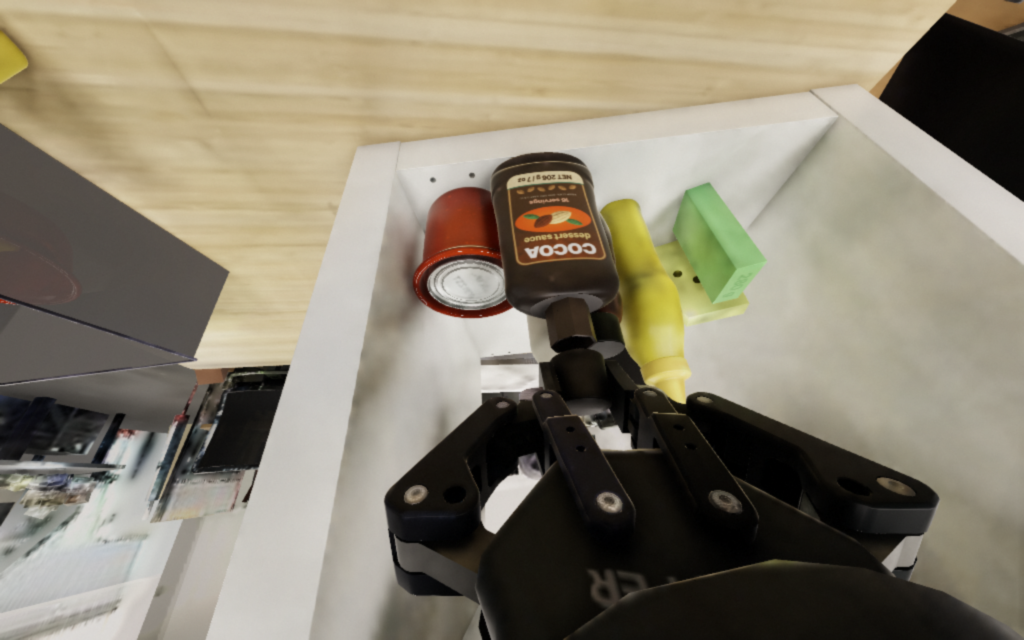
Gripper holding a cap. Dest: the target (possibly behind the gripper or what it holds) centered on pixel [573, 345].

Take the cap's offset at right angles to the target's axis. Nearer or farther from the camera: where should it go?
nearer
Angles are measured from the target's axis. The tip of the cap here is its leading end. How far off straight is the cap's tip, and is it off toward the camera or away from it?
7°, away from the camera
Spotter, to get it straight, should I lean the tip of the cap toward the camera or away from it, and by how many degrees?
Toward the camera, 7°
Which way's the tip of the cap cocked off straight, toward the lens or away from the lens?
Away
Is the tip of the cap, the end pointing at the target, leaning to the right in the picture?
Yes
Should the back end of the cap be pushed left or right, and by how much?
Right, 3°
